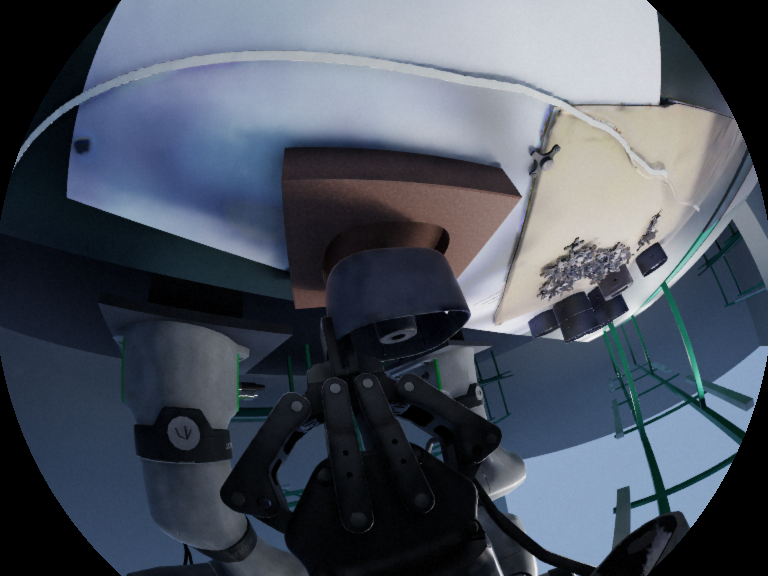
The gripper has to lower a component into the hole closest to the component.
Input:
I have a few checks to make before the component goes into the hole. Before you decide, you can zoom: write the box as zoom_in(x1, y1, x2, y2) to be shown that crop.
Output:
zoom_in(330, 160, 560, 390)
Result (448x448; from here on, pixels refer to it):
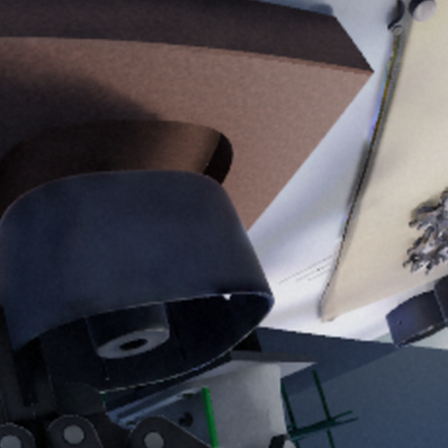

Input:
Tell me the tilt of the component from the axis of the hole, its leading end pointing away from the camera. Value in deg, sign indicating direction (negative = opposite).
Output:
1

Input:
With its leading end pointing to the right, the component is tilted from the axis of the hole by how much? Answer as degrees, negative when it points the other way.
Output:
-1

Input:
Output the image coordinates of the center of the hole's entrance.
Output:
(107, 202)

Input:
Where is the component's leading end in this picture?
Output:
(104, 236)

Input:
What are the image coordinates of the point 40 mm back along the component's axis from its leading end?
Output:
(133, 344)

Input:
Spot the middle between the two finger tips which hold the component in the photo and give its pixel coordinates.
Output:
(4, 321)

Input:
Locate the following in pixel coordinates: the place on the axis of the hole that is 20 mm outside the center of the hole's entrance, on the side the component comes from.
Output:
(119, 250)

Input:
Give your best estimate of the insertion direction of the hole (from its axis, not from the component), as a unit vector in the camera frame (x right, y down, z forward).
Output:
[-0.20, -0.87, 0.45]

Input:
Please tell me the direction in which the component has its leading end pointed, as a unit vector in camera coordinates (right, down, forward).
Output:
[-0.22, -0.85, 0.47]

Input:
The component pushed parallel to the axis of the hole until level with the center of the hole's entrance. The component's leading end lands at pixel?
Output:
(96, 204)
